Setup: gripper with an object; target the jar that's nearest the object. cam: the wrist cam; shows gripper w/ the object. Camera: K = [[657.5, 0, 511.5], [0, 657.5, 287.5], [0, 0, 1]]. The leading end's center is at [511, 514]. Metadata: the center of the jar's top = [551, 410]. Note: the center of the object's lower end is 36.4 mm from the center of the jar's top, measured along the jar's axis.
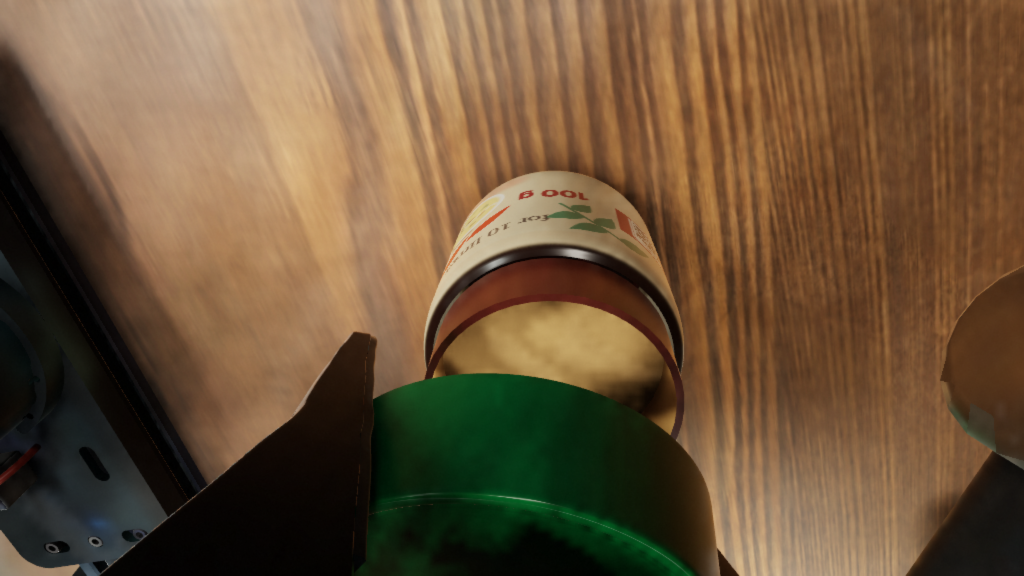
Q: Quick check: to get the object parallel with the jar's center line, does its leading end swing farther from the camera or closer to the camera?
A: Farther
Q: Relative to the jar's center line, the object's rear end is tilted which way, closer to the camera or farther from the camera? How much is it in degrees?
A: Farther, 10 deg
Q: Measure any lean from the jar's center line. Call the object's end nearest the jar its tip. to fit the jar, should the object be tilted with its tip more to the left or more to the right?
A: left
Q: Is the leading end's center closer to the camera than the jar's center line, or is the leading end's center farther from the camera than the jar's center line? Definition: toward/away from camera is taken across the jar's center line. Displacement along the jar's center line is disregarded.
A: Closer
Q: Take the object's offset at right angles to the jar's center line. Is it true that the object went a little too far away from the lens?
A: No
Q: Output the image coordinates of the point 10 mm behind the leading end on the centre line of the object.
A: [504, 567]
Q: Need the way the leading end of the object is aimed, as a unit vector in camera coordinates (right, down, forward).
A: [0.11, -0.59, 0.80]
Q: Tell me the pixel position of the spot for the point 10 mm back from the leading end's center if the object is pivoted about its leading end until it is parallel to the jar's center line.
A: [507, 560]
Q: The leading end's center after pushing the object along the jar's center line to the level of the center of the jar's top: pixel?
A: [521, 391]
